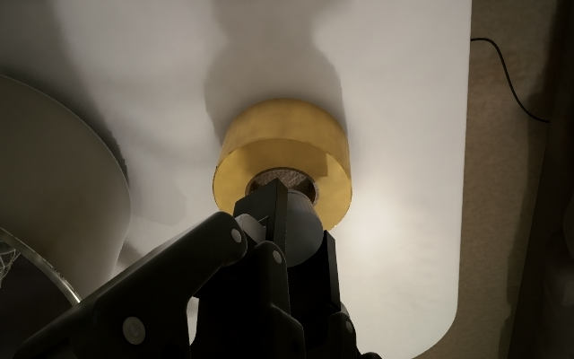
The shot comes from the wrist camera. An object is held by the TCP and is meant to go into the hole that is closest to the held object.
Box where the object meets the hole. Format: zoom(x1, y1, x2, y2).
zoom(210, 100, 340, 230)
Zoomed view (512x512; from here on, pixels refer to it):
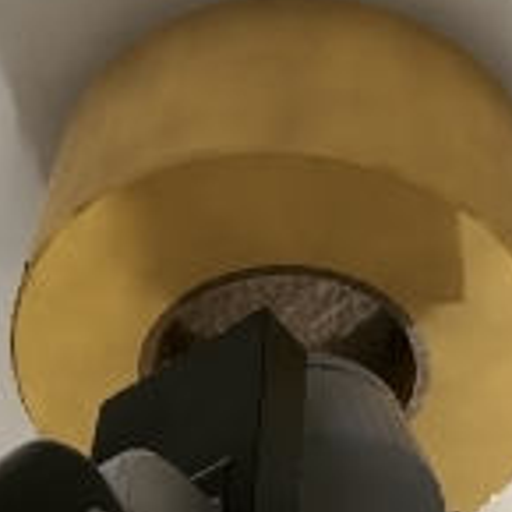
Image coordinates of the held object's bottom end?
(277, 468)
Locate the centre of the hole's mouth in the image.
(283, 375)
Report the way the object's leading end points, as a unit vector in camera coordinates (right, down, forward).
[-0.20, -0.45, 0.87]
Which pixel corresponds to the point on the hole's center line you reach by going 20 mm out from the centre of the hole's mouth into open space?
(269, 501)
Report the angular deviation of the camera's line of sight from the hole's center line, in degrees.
41°
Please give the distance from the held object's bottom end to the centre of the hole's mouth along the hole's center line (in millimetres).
16 mm
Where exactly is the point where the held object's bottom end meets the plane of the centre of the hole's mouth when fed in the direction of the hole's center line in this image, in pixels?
(287, 370)
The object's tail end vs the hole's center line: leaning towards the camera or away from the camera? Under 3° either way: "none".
Towards
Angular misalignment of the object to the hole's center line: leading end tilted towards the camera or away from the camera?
Away
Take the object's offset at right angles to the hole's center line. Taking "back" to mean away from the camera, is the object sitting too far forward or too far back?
too far forward
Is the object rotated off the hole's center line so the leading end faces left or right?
Left
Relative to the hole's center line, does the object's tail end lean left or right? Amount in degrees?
Right, 14°
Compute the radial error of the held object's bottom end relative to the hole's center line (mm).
1 mm
